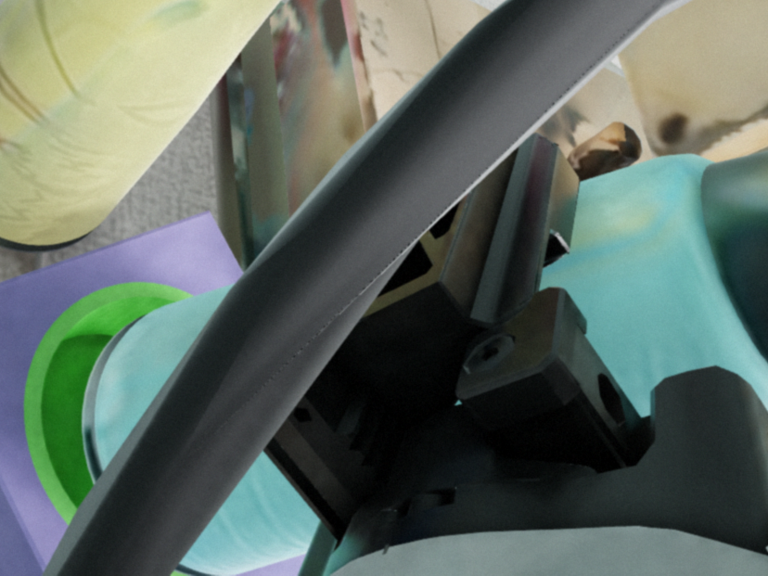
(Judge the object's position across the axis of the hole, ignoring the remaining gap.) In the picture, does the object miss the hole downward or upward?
It misses downward in the picture.

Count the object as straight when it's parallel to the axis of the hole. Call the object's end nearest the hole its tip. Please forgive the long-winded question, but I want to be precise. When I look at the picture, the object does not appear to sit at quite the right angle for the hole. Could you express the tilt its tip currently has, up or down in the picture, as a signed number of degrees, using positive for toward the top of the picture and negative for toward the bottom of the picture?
+6°

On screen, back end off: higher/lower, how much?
Lower, 6°

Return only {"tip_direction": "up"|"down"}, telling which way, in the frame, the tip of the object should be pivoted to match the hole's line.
{"tip_direction": "down"}

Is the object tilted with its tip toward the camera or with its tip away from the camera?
It's tilted 2° with its tip toward the camera.

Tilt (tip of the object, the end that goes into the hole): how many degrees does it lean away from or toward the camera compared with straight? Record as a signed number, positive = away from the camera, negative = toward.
-2°

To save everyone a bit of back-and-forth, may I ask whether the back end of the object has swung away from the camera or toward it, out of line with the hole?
Away

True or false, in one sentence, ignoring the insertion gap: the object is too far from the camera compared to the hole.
True, it is too far from the camera.

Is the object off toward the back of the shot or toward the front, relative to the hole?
Toward the back
